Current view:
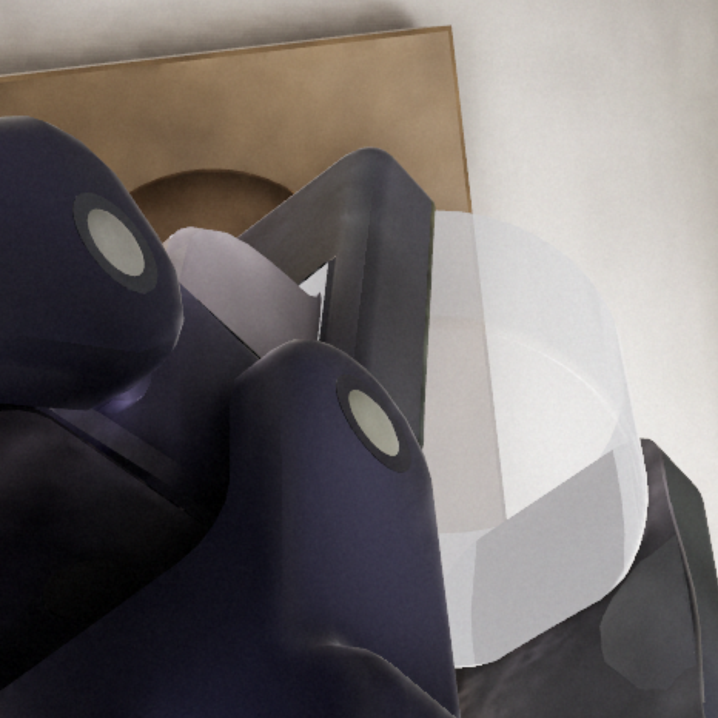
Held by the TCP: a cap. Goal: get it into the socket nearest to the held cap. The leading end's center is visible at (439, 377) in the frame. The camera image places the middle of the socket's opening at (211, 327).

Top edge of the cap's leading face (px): (439, 210)
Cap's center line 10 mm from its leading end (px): (439, 444)
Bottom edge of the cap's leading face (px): (439, 533)
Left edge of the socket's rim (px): (51, 330)
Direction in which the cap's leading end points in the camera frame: [0.09, -0.34, 0.94]
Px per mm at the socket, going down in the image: 10.3
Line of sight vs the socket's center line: 10°
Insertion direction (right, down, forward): [-0.13, 0.00, 0.99]
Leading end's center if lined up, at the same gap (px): (248, 389)
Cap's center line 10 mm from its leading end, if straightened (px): (468, 401)
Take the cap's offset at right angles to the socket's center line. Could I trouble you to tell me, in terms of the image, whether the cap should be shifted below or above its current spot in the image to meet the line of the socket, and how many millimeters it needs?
Below, 0.6 mm
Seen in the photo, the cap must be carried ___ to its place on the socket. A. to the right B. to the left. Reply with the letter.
B
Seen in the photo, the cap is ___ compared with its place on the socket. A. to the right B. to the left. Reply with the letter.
A
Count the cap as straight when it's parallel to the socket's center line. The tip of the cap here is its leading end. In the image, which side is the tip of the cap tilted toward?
Right
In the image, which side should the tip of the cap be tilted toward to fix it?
Left
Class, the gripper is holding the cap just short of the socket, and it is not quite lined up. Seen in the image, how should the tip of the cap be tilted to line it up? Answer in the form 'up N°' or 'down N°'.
down 20°
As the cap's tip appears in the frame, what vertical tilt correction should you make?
Tip tilted down
